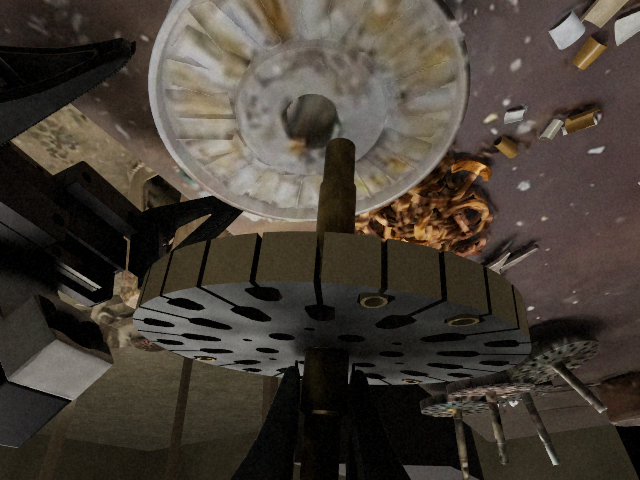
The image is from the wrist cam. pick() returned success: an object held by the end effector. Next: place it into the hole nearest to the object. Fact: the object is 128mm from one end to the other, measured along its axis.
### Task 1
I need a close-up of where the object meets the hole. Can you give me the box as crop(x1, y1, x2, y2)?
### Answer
crop(270, 60, 480, 270)
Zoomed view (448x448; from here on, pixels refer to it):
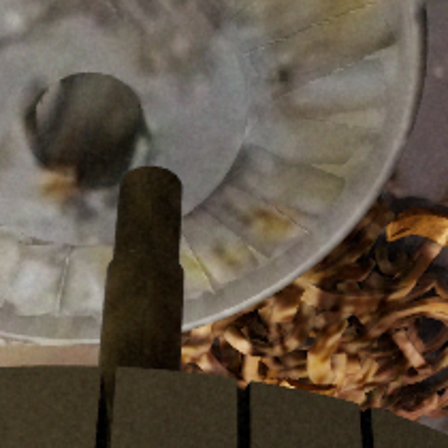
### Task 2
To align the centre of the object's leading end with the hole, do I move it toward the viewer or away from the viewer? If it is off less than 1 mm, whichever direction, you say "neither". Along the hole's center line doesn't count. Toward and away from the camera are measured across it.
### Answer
toward
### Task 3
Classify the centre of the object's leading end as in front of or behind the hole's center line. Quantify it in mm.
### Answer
behind, 11.3 mm
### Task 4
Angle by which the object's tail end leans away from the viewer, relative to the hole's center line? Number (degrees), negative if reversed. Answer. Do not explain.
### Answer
9.1
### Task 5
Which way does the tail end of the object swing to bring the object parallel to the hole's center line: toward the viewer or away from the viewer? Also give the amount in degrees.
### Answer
toward, 9.1 degrees
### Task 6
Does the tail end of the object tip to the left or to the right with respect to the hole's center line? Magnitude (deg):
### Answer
left, 7.8 degrees
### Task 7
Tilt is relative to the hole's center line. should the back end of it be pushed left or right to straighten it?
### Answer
right
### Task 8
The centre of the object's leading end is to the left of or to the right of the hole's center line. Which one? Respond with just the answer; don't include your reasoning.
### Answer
right
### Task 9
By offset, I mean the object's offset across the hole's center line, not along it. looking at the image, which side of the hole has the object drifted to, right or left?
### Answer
right
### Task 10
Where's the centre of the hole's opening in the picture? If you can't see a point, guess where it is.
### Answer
x=89, y=129
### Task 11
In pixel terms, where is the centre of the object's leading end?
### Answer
x=151, y=186
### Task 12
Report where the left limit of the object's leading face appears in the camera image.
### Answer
x=119, y=186
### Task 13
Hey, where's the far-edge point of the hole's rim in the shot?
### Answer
x=95, y=178
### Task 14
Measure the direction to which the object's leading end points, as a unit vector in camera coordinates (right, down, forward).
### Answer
[0.07, -0.88, 0.47]
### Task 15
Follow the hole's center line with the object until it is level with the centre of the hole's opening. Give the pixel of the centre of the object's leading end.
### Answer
x=148, y=168
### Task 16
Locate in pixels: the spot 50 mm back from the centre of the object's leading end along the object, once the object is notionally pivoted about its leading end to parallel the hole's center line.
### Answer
x=173, y=375
